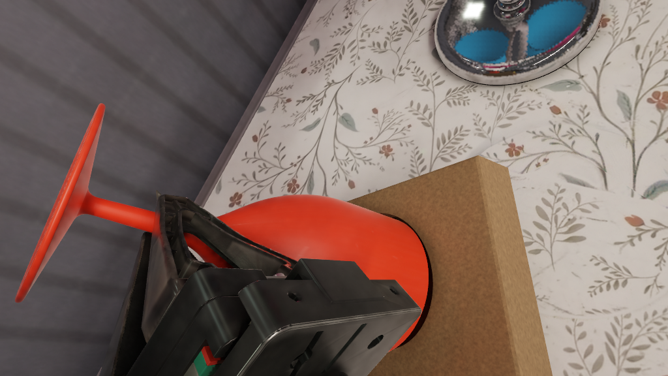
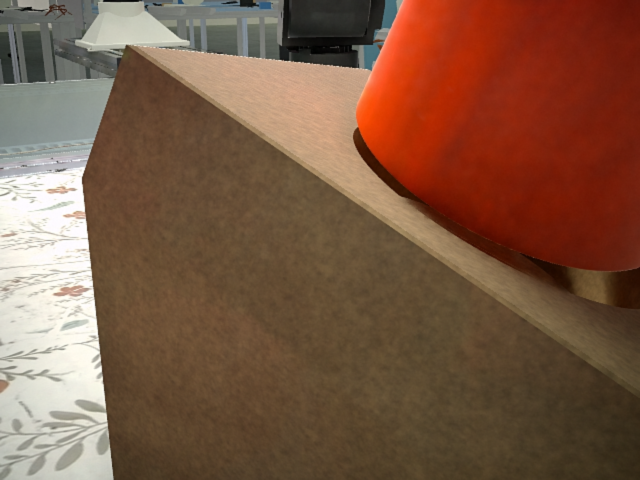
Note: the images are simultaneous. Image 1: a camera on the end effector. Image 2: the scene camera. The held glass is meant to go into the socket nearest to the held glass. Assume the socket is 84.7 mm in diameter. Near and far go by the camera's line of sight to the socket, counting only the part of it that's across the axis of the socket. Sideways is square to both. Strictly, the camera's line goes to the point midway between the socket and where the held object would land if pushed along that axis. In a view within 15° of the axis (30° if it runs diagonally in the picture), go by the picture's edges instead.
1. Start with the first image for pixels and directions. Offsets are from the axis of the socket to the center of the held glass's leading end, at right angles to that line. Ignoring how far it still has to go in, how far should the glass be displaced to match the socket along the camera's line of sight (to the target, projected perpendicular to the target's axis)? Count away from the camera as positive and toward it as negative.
+5 mm
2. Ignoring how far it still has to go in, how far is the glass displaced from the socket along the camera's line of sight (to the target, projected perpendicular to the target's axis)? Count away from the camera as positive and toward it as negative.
-5 mm
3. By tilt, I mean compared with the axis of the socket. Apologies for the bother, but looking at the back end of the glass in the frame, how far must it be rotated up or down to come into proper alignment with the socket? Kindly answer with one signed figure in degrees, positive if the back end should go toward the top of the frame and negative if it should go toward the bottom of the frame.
-11°
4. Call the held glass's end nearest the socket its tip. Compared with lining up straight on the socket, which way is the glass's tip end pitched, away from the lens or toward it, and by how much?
Toward the lens, 2°
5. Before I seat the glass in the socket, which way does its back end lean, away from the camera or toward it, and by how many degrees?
Away from the camera, by 2 degrees.
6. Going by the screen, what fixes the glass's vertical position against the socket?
Bring it higher
